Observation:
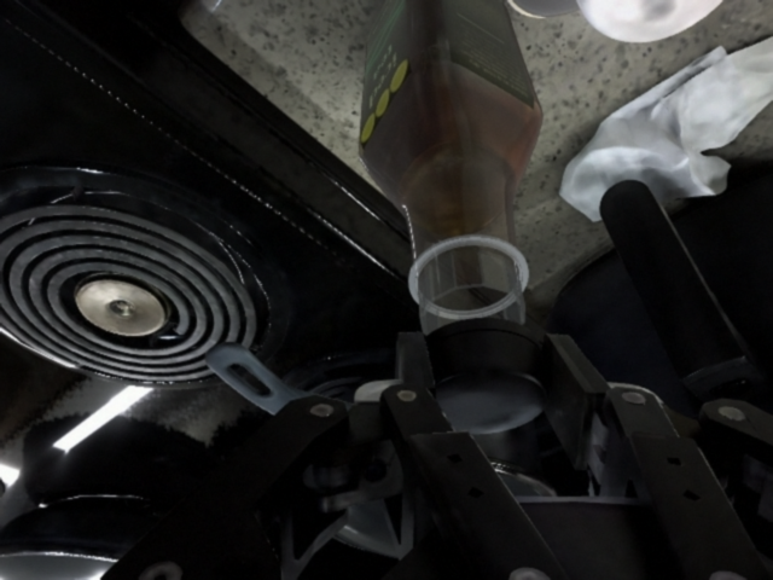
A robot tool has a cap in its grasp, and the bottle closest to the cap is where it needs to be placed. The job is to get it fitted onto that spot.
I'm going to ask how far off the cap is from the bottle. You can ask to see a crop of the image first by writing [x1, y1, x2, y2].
[380, 250, 580, 450]
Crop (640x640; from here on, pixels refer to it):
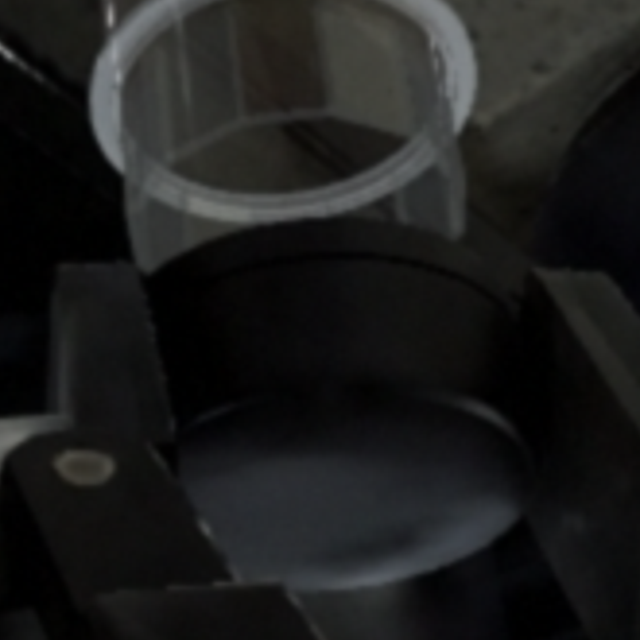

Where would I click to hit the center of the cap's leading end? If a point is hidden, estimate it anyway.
(308, 334)

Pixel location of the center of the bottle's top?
(295, 222)

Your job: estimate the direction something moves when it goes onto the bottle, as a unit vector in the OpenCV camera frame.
[0.00, -0.74, 0.68]

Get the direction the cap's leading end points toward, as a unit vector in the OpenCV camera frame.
[-0.01, -0.75, 0.66]

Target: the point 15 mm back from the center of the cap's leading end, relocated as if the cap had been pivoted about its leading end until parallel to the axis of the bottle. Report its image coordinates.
(325, 469)

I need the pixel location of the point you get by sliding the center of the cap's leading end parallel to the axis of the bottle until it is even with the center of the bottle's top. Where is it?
(298, 264)

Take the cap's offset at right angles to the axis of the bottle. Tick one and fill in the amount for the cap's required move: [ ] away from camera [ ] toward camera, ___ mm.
Toward camera, 6.6 mm

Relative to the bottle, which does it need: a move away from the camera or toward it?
toward

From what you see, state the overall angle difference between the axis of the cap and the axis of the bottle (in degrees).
2 degrees
